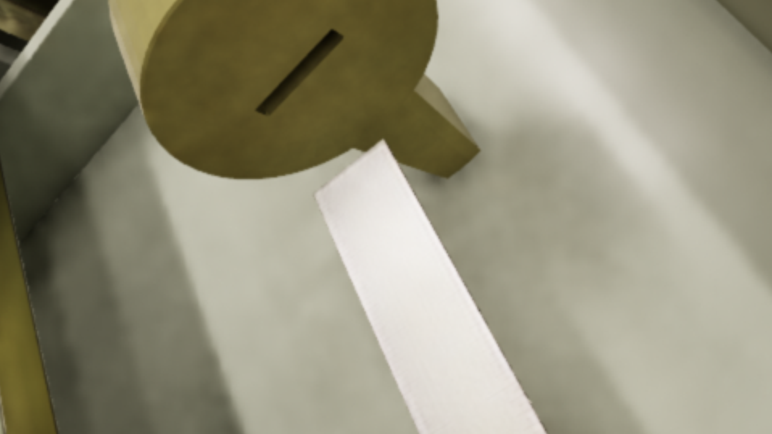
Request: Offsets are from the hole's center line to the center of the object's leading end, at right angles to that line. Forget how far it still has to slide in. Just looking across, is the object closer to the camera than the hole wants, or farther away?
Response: farther away
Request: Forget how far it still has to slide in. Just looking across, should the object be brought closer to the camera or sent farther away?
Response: closer
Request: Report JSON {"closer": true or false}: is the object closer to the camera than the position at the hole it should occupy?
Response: {"closer": false}
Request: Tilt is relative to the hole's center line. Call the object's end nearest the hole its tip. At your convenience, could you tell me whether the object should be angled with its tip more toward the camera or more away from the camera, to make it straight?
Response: Toward
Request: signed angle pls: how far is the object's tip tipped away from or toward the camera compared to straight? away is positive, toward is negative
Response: +5°
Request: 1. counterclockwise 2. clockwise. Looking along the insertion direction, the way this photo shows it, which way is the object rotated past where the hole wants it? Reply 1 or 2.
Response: 2
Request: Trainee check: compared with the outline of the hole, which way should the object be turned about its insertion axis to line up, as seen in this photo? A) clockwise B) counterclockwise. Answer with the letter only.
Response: B
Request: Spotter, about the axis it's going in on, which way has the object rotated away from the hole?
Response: Clockwise
